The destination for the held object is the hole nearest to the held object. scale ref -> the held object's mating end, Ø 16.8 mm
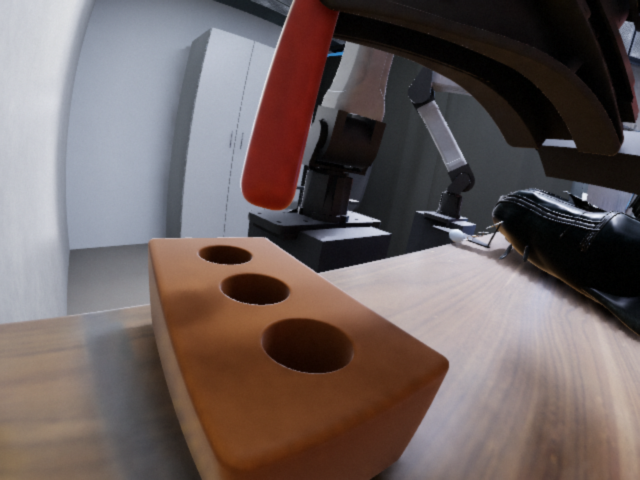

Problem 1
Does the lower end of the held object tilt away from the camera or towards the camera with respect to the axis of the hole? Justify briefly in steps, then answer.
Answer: If it were straight, the held object would be seen about 79° from end-on
It's seen about 81° from end-on
Its back end leans 81 - 79 = 2° away from the camera, so its lower end points towards the camera
Answer: towards

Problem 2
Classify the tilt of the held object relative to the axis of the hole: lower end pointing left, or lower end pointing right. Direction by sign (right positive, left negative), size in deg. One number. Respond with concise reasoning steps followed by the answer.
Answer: Lower end at (264,207)
50 mm back along its center line: (314,32)
If it were straight, that would be at (297,25)
The difference has a component of 18.6 px right
At about 3.76 px/mm, that's 18.6 / 3.76 = 4.9 mm
Its back end leans asin(4.9 / 50) = 6° that way, so its lower end points left
Answer: -6

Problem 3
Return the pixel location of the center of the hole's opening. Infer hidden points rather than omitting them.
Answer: (255,287)

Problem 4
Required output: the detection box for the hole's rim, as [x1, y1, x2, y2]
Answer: [220, 273, 289, 305]

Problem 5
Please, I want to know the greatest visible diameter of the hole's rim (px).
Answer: 69 px

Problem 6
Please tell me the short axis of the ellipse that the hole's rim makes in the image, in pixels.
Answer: 31 px

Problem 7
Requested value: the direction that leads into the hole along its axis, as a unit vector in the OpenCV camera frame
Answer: [-0.17, 0.95, 0.26]

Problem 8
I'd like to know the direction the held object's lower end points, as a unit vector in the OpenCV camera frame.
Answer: [-0.26, 0.94, 0.21]

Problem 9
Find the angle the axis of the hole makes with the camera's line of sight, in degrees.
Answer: 64°

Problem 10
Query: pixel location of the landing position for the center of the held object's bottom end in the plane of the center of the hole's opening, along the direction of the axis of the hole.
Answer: (255,287)
